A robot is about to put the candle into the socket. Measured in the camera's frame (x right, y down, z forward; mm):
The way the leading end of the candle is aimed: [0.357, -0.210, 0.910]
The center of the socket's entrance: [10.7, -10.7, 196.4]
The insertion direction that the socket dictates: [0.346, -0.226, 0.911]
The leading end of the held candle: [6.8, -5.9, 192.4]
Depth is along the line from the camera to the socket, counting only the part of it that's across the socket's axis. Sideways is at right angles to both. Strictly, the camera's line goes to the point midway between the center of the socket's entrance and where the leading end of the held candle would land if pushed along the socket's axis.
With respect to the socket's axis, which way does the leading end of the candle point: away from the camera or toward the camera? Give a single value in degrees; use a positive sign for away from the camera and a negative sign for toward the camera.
0
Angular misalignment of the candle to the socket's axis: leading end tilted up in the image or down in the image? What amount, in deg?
1° down
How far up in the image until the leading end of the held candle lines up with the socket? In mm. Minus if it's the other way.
1.9
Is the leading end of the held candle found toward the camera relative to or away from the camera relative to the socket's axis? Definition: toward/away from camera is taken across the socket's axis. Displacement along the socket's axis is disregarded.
Away
